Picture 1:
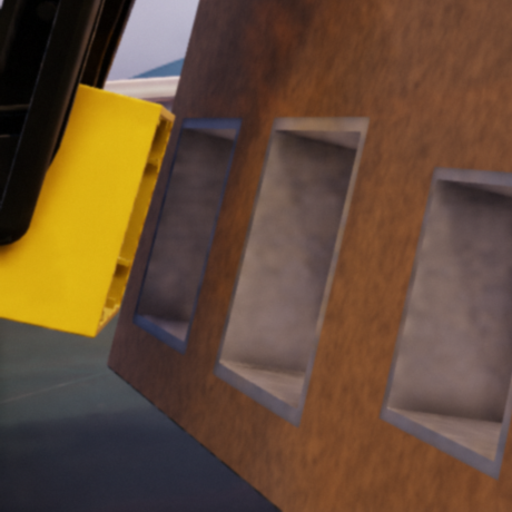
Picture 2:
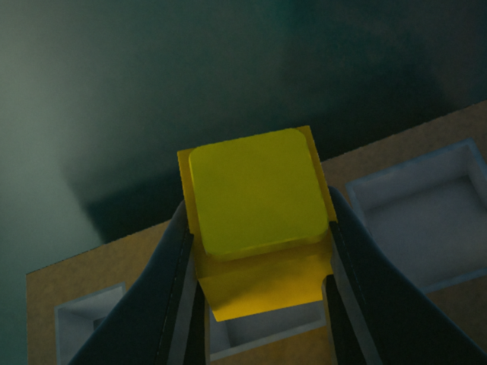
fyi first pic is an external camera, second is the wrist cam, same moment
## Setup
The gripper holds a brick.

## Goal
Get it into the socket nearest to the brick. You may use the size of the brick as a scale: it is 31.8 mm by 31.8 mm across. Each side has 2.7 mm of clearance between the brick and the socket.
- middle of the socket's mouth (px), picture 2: (250, 280)

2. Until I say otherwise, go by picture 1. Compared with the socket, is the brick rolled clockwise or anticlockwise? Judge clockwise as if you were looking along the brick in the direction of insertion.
clockwise
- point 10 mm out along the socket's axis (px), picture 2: (239, 271)
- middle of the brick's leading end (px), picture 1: (139, 216)
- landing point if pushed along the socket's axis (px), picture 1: (264, 241)

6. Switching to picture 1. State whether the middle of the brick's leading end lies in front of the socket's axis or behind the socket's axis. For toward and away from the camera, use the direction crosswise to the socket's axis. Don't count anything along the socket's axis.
behind

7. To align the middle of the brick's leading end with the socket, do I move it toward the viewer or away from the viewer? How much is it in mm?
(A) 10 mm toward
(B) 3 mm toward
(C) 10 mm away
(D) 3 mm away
A
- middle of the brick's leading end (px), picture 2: (262, 255)

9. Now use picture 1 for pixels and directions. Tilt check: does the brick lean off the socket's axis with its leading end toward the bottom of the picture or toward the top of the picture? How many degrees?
down, 2.5 degrees
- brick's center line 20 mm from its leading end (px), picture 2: (259, 228)
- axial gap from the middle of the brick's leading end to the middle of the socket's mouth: 19 mm
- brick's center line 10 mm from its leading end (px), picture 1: (68, 199)

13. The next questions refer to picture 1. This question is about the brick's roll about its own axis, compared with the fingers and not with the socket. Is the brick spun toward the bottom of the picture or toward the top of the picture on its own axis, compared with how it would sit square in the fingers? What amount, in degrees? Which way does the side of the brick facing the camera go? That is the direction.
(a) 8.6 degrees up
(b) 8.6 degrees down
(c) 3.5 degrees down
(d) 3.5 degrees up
a

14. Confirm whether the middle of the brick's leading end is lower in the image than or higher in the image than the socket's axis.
higher

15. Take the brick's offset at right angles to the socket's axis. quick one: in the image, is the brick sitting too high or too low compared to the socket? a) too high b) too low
a

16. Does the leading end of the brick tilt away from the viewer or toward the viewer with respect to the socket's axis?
toward

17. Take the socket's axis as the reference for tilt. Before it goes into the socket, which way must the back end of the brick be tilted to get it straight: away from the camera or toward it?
The back end must be tilted 16.5° toward the camera.
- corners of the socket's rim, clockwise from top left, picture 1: (275, 129), (361, 131), (297, 409), (219, 362)
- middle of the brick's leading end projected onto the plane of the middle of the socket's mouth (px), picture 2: (281, 273)
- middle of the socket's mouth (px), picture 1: (285, 255)
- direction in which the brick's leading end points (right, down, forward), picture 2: [0.06, 0.45, 0.89]

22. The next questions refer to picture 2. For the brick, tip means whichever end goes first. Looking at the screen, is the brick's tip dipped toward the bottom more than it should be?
Yes

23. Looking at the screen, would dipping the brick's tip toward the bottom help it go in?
No
